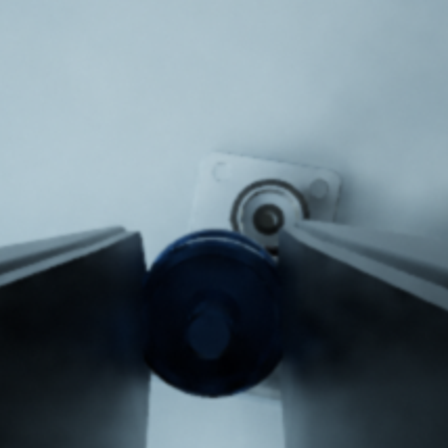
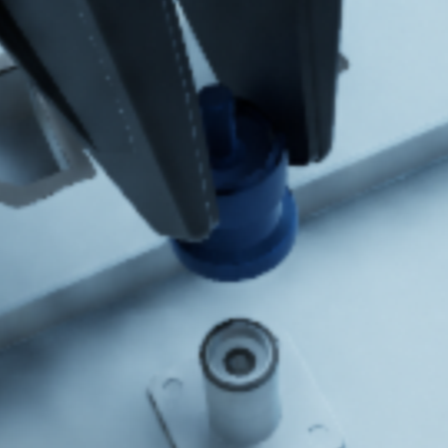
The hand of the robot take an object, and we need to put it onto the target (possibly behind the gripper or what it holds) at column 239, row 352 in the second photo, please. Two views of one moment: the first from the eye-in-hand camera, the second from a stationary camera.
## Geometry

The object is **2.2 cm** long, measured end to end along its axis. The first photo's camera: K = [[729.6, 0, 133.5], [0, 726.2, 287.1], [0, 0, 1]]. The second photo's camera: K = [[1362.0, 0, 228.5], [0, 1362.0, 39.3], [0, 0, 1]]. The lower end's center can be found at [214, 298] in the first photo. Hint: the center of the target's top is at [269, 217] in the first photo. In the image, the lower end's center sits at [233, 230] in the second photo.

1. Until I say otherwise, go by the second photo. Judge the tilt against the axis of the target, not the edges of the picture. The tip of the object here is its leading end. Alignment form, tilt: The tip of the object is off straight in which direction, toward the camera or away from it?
The tip is off straight by 5° toward the camera.
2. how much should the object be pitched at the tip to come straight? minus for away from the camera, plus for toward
-5°
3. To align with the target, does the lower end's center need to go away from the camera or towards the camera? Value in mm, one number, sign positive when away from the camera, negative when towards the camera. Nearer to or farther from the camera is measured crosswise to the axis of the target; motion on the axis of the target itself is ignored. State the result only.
-10
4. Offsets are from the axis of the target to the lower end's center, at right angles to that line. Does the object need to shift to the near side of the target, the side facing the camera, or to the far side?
near
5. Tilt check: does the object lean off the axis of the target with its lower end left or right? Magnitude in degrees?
right, 2°
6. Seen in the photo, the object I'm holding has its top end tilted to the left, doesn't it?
Yes
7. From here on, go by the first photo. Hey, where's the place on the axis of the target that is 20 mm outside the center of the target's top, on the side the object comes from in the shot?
[288, 196]
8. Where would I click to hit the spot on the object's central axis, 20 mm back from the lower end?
[209, 331]
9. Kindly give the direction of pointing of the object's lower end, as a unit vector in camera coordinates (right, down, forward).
[0.13, -0.10, 0.99]
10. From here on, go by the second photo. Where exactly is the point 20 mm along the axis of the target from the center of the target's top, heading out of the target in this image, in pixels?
[230, 257]
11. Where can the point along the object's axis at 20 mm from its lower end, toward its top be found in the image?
[215, 106]
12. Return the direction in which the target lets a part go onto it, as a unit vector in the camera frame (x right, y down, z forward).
[0.05, 0.63, 0.78]
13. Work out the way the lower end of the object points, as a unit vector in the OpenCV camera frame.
[0.09, 0.69, 0.72]
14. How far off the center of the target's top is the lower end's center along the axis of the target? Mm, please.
8 mm
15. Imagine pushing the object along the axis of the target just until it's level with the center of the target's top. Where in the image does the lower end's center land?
[236, 265]
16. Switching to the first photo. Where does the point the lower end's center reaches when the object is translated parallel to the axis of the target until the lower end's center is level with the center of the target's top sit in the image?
[214, 296]
